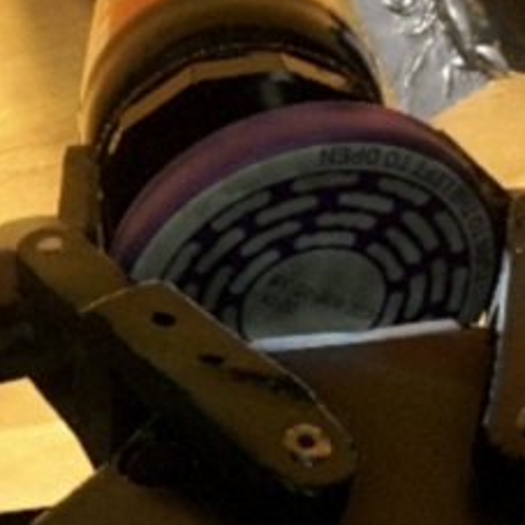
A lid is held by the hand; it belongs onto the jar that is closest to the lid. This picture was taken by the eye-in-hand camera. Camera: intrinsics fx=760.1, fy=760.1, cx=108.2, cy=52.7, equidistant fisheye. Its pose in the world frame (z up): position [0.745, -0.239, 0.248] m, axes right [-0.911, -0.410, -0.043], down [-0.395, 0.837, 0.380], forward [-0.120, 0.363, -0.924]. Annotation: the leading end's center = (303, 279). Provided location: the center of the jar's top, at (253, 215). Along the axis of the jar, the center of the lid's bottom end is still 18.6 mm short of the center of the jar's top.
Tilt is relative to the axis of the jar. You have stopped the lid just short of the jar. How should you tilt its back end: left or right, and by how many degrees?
Left, 3.3°
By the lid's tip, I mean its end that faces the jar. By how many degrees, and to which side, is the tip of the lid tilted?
3.3° to the left
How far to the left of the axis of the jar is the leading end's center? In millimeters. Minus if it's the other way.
-6.0
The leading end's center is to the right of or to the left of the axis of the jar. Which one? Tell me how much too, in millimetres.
6.0 mm right
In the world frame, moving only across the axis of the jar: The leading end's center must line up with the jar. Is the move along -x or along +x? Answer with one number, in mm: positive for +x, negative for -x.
6.0
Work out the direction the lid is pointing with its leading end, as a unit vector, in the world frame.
[0.05, 0.03, -1.00]
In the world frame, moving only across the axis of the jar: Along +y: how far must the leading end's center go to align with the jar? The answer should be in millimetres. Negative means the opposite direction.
2.2
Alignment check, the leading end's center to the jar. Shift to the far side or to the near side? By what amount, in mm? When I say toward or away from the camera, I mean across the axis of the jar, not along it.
2.3 mm to the near side
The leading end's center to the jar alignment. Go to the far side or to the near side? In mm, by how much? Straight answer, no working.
2.3 mm to the near side
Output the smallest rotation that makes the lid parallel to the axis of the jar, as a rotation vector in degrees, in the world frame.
[-2, 3, 0]
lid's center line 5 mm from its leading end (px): (310, 297)
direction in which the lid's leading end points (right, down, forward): [-0.01, -0.37, 0.93]
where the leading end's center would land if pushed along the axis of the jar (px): (287, 217)
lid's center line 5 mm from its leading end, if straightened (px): (308, 298)
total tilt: 3.4°
